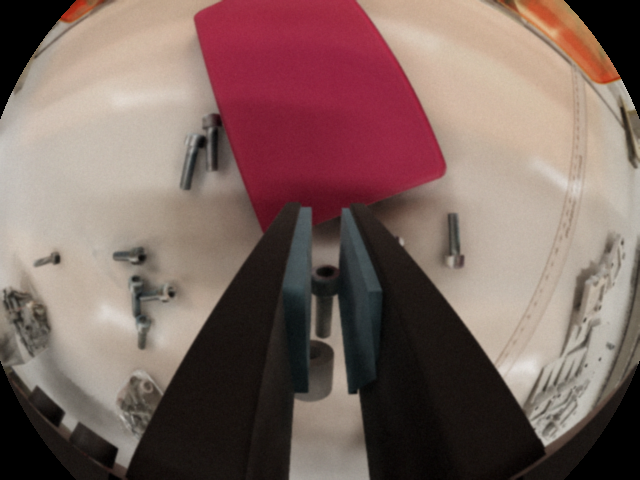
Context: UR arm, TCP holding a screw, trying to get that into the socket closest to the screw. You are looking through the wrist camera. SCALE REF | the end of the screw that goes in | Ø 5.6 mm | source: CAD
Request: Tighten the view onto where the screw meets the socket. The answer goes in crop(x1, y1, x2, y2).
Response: crop(230, 240, 370, 380)
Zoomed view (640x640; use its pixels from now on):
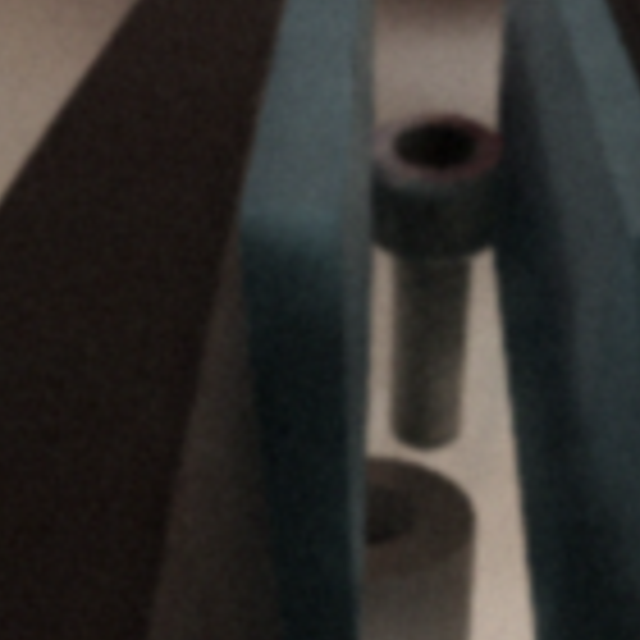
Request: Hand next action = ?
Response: Swing the screw's back end 16° away from the viewer, pivoting on its leading end. Move the screw 5 mm to the left and 8 mm toward the viewer. Then guide it straight in.
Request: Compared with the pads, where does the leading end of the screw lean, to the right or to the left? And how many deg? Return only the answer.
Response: 0°
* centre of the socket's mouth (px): (362, 512)
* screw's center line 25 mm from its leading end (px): (435, 159)
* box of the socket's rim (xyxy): [306, 482, 419, 545]
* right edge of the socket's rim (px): (419, 513)
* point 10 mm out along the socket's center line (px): (362, 394)
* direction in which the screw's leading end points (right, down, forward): [-0.02, 0.92, 0.40]
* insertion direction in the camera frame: [-0.02, 0.99, 0.13]
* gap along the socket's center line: 3 mm
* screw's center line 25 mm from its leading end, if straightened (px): (432, 118)
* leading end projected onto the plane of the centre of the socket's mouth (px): (424, 456)
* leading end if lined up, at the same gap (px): (362, 483)
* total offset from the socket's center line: 9 mm
